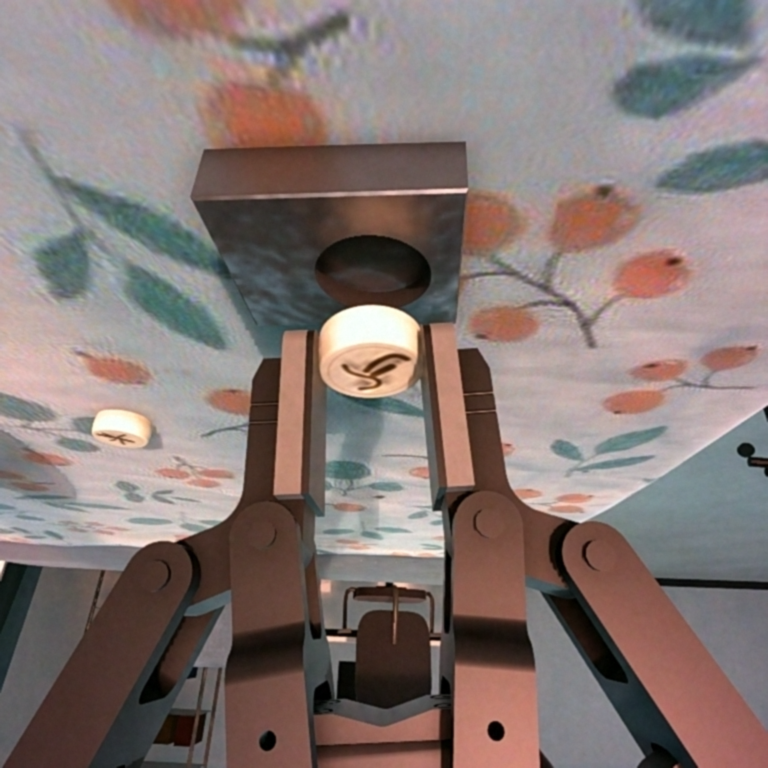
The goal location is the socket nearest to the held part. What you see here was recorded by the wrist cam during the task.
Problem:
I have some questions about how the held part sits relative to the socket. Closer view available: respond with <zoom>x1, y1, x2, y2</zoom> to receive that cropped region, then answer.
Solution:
<zoom>260, 200, 500, 440</zoom>
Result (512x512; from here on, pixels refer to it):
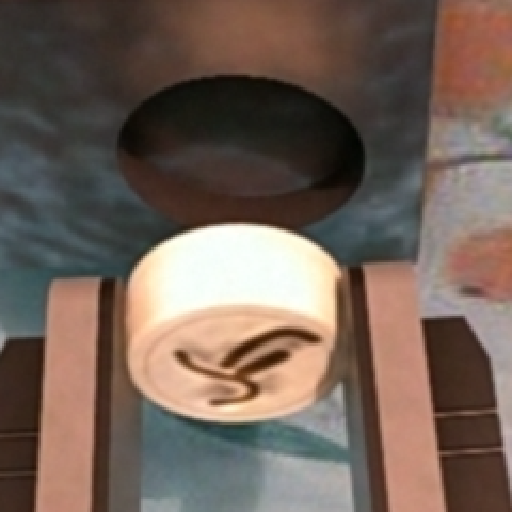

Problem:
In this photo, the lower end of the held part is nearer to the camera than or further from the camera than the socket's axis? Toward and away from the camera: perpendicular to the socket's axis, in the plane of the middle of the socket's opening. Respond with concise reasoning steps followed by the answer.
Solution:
Leading end at [236, 292], socket at [240, 163]
Gap along the axis ≈ 12.4 mm
Pushed straight in, it lands at [241, 203]
Its miss has a component of 40.0 px further from the camera
Scale that way ≈ 5.45 px/mm
Offset = 40.0 / 5.45 = 7.3 mm
=> further

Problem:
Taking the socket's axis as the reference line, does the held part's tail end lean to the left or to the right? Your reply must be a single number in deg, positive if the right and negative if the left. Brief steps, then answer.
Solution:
Leading end at [236, 292]
10 mm back along its center line: [238, 367]
If it were straight, that would be at [231, 370]
The difference has a component of 6.5 px to the right
At about 9.26 px/mm, that's 6.5 / 9.26 = 0.7 mm
Its tail end leans asin(0.7 / 10) = 4° that way, so its leading end points to the left
=> 4

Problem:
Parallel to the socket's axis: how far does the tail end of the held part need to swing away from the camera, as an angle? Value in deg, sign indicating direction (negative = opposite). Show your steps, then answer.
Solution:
If it were straight, the held part would be seen about 58° from end-on
It's seen about 53° from end-on
Its tail end leans 58 - 53 = 5° nearer to the camera, so its leading end points further from the camera
=> 5
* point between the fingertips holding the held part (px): [239, 367]
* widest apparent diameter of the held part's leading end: 219 px
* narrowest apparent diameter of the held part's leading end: 132 px
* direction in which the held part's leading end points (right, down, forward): [-0.04, -0.85, 0.53]
